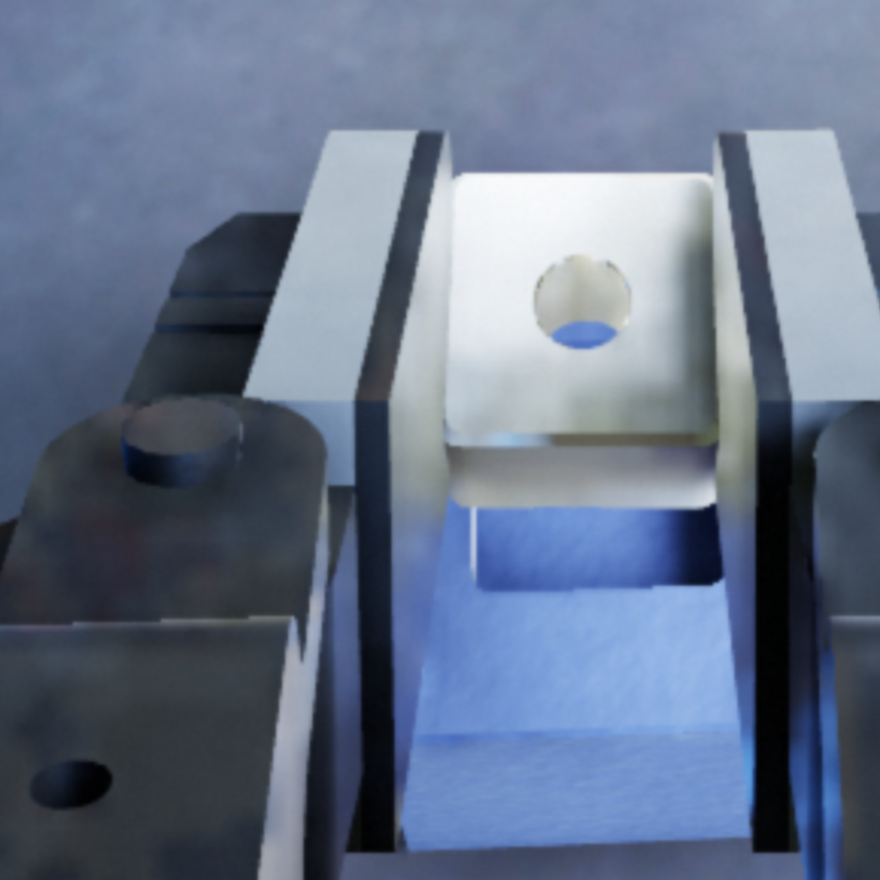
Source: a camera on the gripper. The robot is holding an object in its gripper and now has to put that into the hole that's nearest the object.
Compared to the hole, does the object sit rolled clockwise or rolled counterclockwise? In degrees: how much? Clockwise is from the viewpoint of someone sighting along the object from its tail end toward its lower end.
Clockwise, 2 degrees
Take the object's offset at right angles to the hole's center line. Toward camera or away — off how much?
3 mm toward the camera.
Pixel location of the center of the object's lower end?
(586, 375)
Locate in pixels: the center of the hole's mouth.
(597, 461)
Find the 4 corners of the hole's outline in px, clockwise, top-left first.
(471, 344), (715, 336), (729, 584), (471, 594)
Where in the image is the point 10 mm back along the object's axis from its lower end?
(583, 314)
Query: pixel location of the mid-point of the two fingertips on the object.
(581, 340)
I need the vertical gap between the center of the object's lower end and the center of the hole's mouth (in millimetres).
23 mm
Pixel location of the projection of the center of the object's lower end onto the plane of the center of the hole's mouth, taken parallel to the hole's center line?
(591, 503)
